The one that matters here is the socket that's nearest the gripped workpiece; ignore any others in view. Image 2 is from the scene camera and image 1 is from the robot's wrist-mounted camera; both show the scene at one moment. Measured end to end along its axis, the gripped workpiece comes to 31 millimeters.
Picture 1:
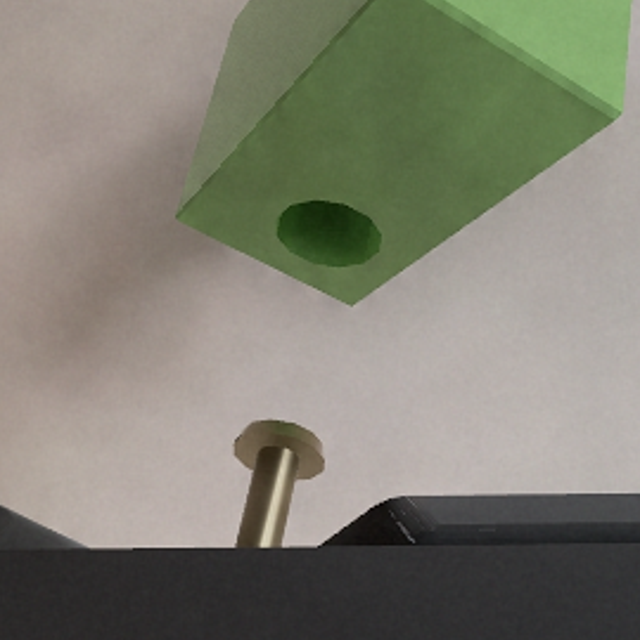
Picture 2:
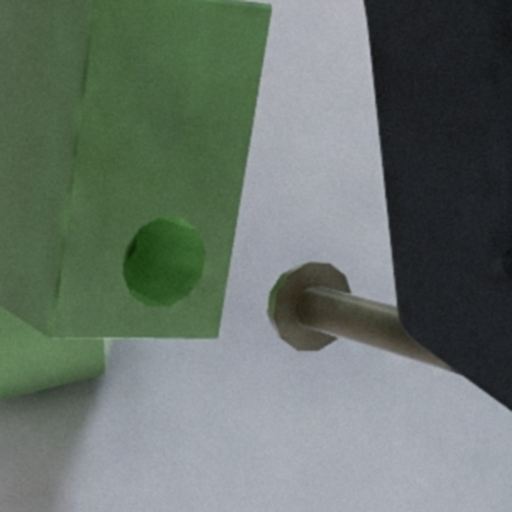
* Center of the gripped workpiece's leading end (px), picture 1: (283, 434)
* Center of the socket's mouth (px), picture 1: (328, 235)
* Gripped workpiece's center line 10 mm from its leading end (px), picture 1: (265, 513)
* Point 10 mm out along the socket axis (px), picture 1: (313, 302)
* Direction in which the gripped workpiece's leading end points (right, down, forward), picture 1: [0.22, -0.84, 0.50]
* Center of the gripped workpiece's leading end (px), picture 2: (296, 302)
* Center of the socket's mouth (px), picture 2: (164, 262)
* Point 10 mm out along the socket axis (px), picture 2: (205, 278)
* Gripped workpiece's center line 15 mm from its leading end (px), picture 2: (392, 328)
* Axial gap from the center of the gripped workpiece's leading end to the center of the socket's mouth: 29 mm
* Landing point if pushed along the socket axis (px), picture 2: (161, 251)
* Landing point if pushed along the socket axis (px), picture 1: (329, 227)

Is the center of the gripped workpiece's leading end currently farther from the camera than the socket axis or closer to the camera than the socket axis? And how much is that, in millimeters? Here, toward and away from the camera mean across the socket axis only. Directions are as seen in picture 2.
Closer, 1 mm

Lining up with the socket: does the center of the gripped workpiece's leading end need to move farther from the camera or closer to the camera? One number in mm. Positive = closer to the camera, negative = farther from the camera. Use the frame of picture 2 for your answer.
-1

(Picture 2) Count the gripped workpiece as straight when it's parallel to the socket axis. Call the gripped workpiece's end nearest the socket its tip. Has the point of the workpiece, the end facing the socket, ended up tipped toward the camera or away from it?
Away from it

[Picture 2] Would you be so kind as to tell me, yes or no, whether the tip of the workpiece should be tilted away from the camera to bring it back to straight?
No

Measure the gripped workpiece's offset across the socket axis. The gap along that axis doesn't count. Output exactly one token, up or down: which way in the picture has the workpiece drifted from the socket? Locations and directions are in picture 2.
up

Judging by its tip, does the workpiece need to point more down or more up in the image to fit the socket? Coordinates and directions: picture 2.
up

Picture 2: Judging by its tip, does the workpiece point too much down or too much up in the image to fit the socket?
down

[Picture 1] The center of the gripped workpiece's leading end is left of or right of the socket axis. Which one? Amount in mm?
0 mm
